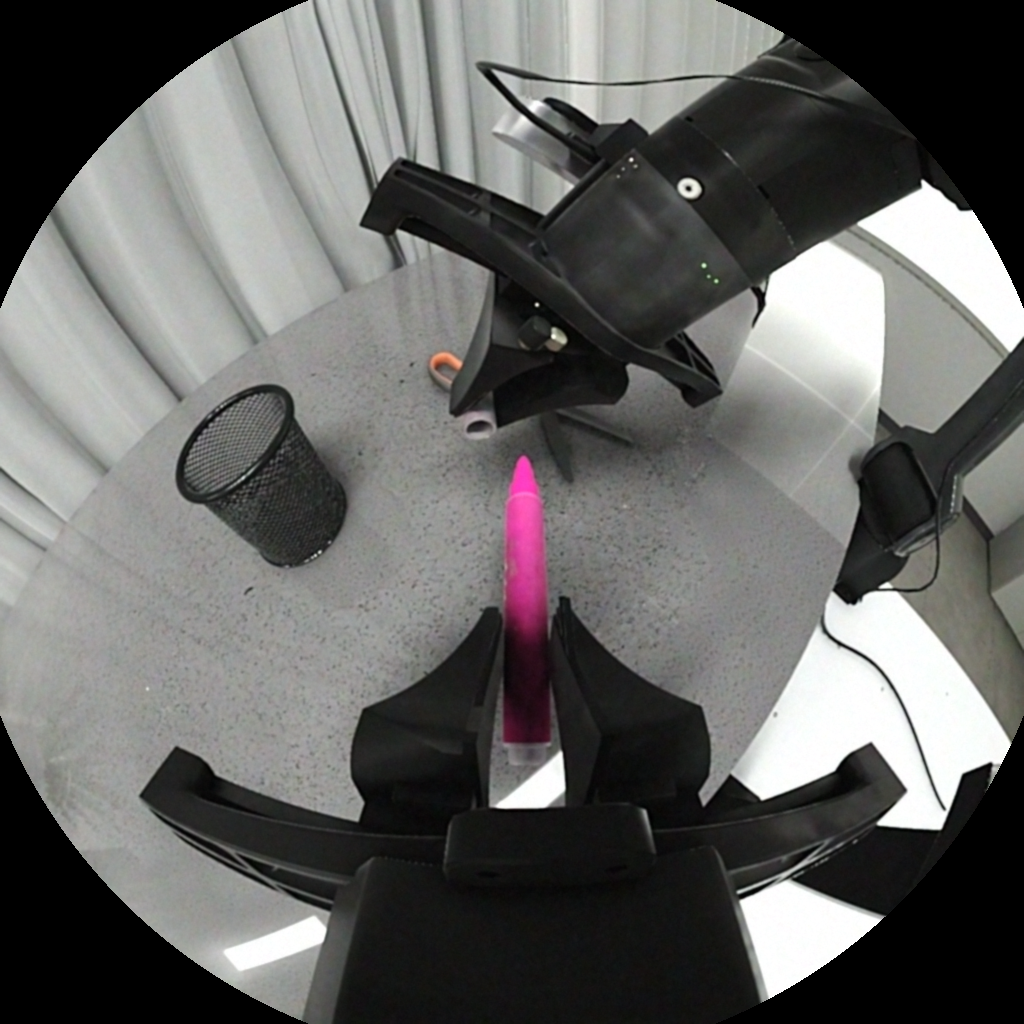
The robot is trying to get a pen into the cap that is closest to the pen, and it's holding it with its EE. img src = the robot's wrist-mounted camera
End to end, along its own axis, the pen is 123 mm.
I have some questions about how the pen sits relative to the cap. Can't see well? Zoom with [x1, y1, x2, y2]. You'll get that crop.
[430, 380, 580, 530]
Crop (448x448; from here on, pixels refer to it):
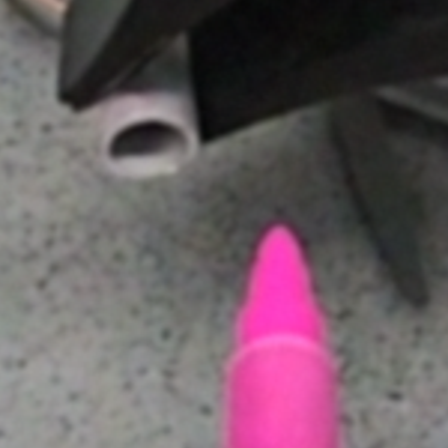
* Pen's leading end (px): (278, 231)
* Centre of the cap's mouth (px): (148, 147)
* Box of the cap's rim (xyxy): [107, 120, 188, 173]
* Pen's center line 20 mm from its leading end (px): (281, 338)
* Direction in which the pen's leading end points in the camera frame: [0.00, -0.83, 0.56]
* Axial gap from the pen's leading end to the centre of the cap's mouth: 15 mm
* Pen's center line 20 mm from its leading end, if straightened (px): (298, 345)
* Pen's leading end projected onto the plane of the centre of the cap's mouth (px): (265, 155)
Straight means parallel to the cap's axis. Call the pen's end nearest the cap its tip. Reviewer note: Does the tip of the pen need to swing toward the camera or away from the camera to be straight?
The tip needs to swing 6° toward the camera.
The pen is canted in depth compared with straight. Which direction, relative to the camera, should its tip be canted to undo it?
Toward the camera
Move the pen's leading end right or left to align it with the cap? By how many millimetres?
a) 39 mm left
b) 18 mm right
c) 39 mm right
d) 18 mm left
d
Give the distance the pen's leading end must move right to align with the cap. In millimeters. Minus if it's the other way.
-18
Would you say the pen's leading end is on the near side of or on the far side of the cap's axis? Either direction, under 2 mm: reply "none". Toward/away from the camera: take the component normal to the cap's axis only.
Far side
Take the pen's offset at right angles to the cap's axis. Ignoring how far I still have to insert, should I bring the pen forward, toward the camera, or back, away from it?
I should bring it forward.
